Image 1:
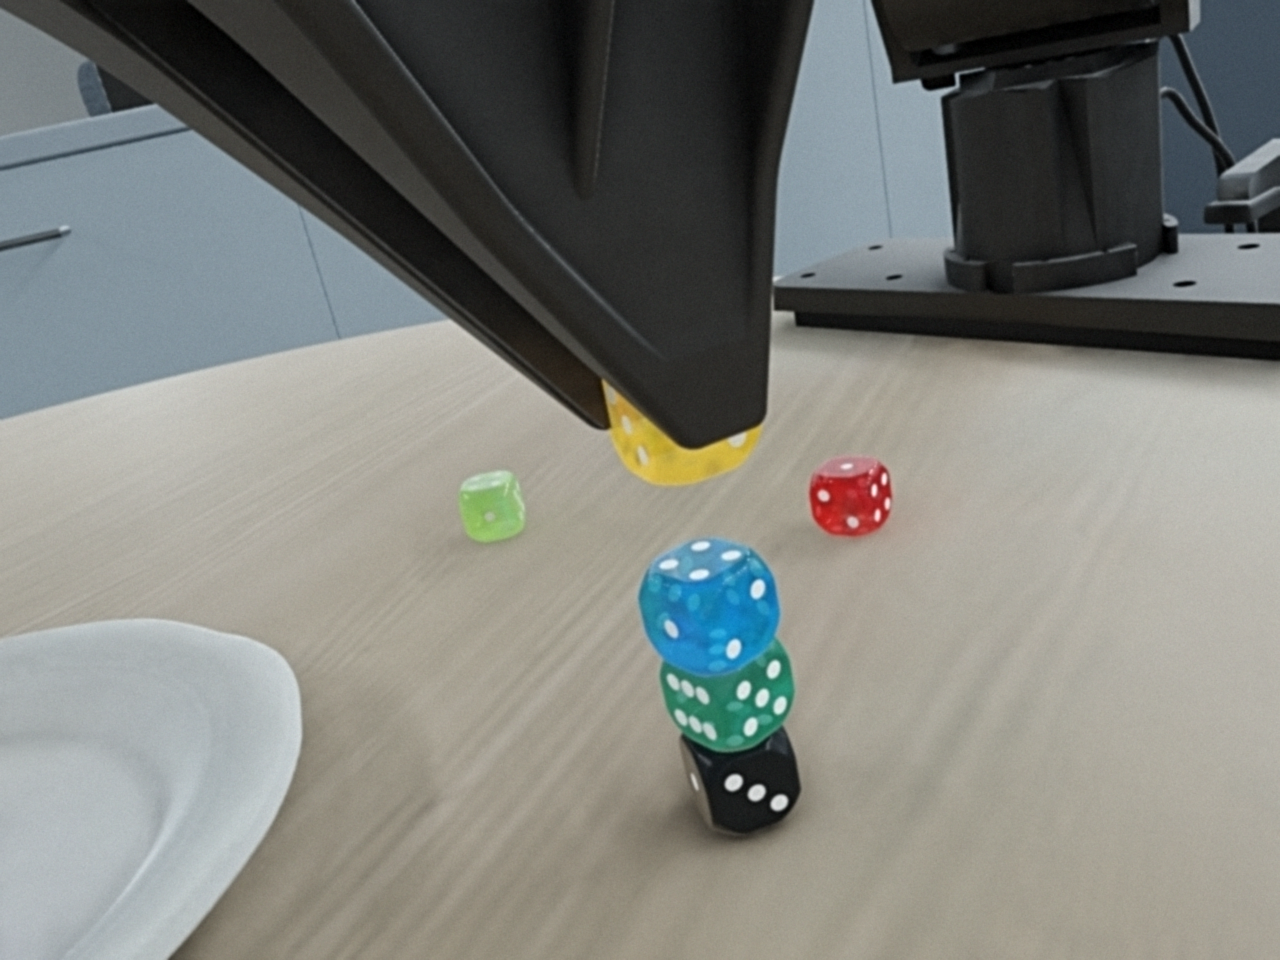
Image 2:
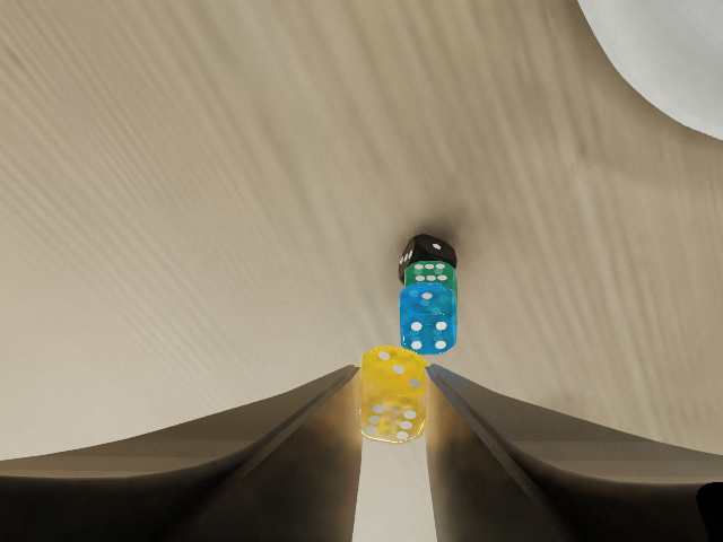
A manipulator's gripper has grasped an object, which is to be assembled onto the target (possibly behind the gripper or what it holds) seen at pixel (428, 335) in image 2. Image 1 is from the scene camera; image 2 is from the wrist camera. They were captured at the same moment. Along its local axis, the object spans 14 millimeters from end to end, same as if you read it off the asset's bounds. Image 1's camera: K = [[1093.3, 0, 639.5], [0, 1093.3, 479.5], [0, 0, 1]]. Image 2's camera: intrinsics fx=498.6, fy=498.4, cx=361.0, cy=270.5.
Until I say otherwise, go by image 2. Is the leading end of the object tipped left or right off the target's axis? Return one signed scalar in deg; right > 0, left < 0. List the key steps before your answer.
Leading end at (390,369)
10 mm back along its center line: (390,406)
If it were straight, that would be at (391,405)
The difference has a component of 0.7 px left
At about 5.19 px/mm, that's 0.7 / 5.19 = 0.1 mm
Its tail end leans asin(0.1 / 10) = 1° that way, so its leading end points right
So: 1

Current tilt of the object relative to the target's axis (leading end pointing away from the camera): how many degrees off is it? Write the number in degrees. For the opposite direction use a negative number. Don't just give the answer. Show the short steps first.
If it were straight, the object would be seen about 43° from end-on
It's seen about 44° from end-on
Its tail end leans 44 - 43 = 1° away from the camera, so its leading end points towards the camera
So: -1

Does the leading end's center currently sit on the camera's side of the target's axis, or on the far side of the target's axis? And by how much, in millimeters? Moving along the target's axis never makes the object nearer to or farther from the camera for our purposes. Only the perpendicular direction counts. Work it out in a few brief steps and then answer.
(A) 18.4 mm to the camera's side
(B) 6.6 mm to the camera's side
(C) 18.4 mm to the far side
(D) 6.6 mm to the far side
Image 2: leading end at (390,369), target at (428,335)
Image 1: leading end at (690,463), target at (699,559)
Let g be the gap along the axis, d the offset away from image 2's camera, and s the offset to the right in image 2
s ≈ -9.1 mm
In image 2 it looks 6.1 mm out along the axis: 0.64 g + 0.77 d + 0.04 s = 6.1
In image 1 it looks 11.3 mm out along the axis: 0.9 g + 0.29 d + 0.33 s = 11.3
Solving: g = 18.0 mm, d = -6.6 mm
So: B
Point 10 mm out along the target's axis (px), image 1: (686,491)
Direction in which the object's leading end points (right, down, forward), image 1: [0.18, 0.91, 0.36]
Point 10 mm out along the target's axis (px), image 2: (432,363)
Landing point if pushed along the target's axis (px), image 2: (389,317)
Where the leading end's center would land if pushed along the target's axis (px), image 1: (716,595)

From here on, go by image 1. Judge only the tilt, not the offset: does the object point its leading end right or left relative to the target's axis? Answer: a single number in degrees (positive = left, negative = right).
1

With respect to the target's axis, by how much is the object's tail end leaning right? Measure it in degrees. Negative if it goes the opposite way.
1
